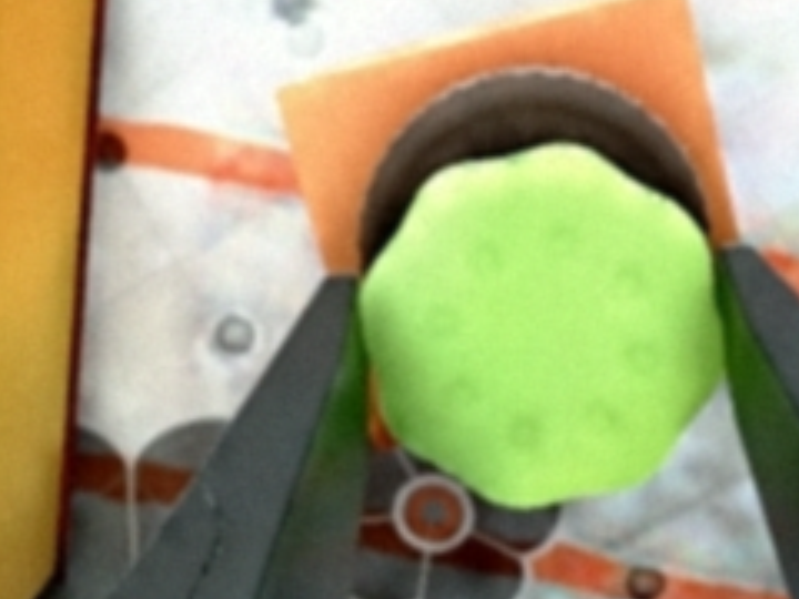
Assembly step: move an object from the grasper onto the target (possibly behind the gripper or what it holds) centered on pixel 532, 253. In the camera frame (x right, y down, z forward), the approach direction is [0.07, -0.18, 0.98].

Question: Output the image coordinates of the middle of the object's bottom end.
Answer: [539, 316]
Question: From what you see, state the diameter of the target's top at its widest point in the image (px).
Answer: 352 px
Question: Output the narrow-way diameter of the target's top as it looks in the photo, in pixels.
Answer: 337 px
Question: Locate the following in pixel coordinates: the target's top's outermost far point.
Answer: [548, 418]
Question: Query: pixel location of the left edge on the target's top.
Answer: [359, 268]
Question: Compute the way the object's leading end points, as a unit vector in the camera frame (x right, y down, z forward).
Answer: [0.08, -0.16, 0.98]
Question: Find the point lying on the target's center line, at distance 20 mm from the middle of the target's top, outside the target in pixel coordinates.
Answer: [537, 298]
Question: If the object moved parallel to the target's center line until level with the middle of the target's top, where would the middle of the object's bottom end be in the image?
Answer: [538, 311]
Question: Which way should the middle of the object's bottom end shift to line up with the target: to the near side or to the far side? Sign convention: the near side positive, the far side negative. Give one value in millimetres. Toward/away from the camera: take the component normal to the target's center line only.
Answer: 8.1
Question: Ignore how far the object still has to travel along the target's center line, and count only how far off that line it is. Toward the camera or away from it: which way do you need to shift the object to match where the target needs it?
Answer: Toward
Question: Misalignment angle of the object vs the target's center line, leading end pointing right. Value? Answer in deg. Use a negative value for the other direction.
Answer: 0
